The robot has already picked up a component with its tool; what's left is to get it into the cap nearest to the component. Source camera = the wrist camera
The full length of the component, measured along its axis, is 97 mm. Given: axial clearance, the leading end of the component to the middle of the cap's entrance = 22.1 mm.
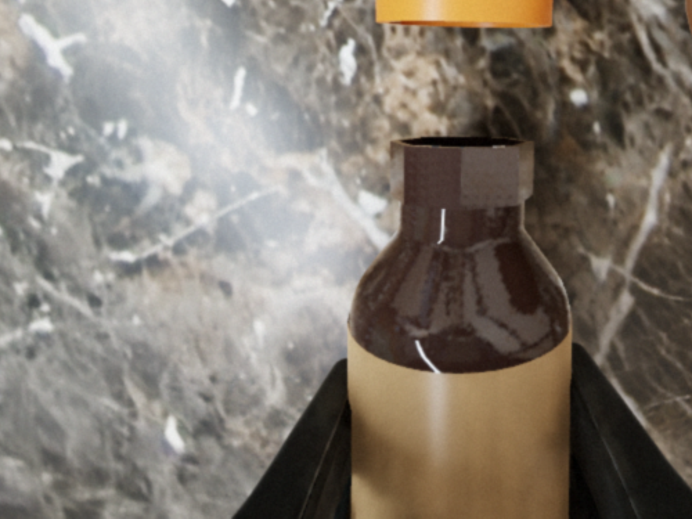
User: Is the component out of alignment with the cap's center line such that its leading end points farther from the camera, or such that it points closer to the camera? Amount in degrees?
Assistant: Farther, 8.1°
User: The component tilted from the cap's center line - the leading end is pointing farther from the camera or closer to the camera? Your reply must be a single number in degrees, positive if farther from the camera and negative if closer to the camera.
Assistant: +8.1
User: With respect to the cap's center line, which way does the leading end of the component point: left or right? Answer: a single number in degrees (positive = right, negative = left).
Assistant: -0.5
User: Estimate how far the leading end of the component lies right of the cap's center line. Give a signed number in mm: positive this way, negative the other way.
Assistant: 0.0
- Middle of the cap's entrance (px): (464, 24)
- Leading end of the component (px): (462, 141)
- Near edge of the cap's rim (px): (464, 21)
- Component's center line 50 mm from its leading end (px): (460, 394)
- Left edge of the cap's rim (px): (387, 22)
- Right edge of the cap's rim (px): (540, 26)
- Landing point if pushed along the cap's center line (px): (464, 24)
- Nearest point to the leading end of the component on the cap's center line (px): (462, 137)
